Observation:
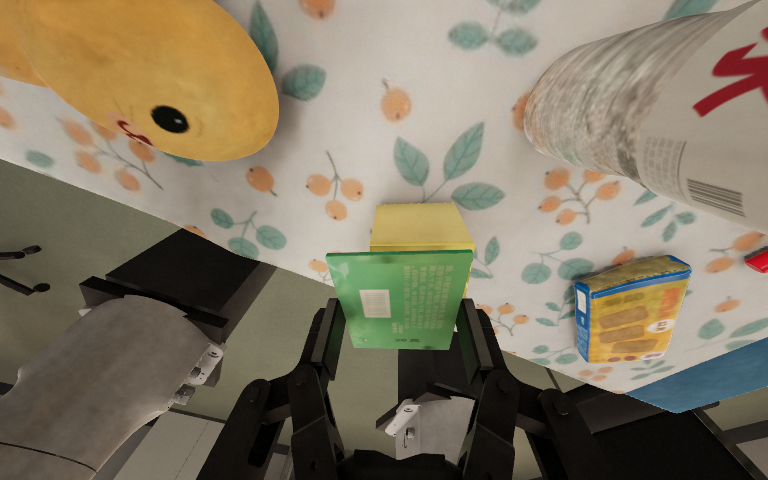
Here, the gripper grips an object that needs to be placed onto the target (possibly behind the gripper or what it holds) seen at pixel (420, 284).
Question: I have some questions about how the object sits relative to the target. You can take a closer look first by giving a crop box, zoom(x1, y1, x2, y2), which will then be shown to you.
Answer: zoom(230, 100, 550, 420)
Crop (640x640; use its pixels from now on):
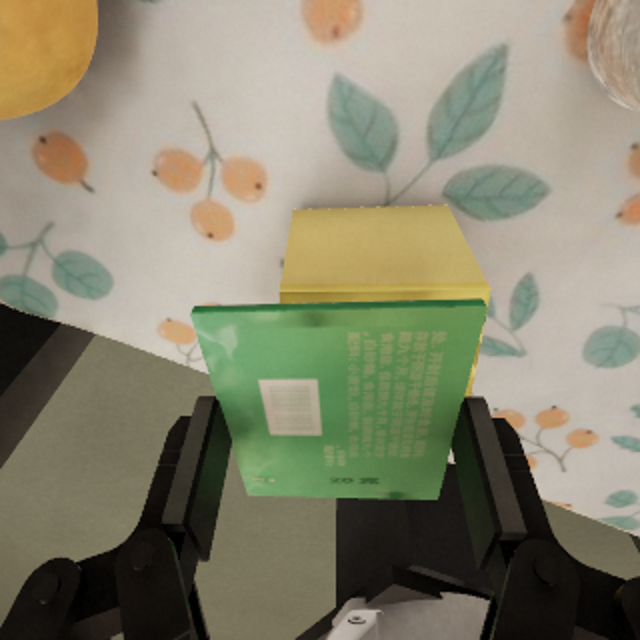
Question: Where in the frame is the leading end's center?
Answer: (337, 416)
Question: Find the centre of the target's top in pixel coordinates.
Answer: (380, 368)
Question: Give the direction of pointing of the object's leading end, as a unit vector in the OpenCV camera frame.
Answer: [0.05, -0.64, 0.76]
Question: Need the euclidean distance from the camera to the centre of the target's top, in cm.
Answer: 17.3 cm
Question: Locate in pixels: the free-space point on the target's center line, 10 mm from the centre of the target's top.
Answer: (382, 388)
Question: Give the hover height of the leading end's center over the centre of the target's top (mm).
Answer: 33 mm
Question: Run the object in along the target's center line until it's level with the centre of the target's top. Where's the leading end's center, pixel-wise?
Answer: (337, 343)
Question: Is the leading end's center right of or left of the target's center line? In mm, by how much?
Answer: left, 15 mm
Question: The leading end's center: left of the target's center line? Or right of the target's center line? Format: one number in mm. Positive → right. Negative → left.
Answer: -15
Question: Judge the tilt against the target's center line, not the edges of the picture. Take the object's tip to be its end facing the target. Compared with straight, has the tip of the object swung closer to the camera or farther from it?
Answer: closer
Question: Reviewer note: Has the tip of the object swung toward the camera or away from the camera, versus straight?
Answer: The tip has swung 7.1° toward the camera.
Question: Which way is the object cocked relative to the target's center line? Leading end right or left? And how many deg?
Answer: right, 0.5 deg
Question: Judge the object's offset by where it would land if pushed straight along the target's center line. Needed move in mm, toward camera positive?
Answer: -13 mm
